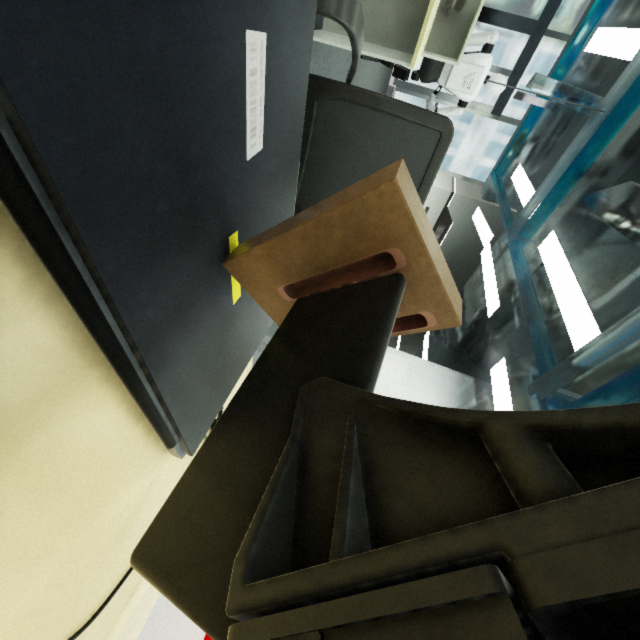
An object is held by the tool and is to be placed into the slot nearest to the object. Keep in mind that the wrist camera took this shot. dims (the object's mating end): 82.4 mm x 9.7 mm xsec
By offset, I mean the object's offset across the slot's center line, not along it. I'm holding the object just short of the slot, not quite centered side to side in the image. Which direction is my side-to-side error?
Rightward.

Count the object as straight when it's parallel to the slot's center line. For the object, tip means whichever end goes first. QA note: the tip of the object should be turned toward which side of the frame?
Left

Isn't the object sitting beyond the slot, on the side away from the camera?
Yes
